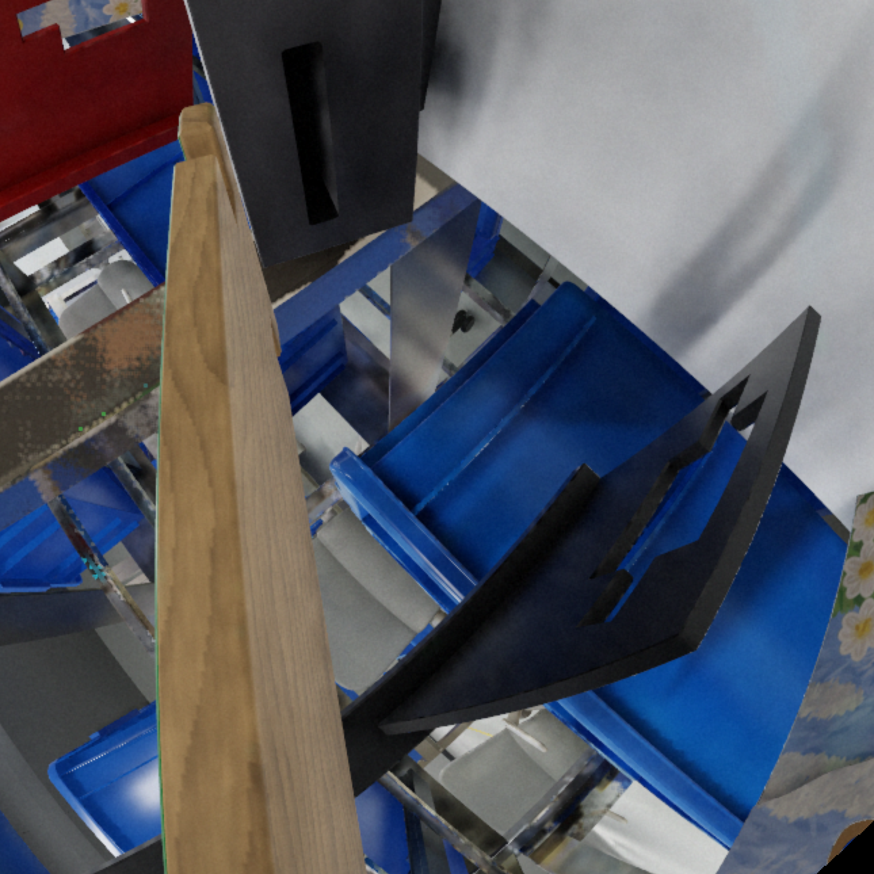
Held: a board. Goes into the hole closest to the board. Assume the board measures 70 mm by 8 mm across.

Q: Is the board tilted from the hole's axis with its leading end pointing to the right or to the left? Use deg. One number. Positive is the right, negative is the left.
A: 4

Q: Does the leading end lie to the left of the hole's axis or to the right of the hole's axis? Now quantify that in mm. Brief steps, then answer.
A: Leading end at (233, 229), hole at (315, 146)
Gap along the axis ≈ 26.1 mm
Pushed straight in, it lands at (213, 158)
Its miss has a component of 99.4 px to the left
Scale that way ≈ 3.54 px/mm
Offset = 99.4 / 3.54 = 28.1 mm
Answer: left, 28.1 mm

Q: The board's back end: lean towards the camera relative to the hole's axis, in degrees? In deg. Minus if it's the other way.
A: 18

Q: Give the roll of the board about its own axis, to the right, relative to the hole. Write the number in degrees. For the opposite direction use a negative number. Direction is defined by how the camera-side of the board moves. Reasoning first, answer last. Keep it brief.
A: Across its leading end, its midline runs from (218, 233) to (249, 225)
Matched to the hole, that would run from (218, 232) to (249, 225)
So it's rolled about 0°
Answer: 0

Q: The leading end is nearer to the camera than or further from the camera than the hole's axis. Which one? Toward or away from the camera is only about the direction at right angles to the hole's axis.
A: nearer

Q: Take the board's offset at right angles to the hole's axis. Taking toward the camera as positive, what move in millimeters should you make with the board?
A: -10.0 mm
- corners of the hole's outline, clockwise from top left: (280, 50), (321, 40), (339, 217), (309, 226)
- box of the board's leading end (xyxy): [184, 102, 273, 327]
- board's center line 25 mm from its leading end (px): (239, 295)
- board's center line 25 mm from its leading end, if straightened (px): (258, 313)
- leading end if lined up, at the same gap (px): (345, 213)
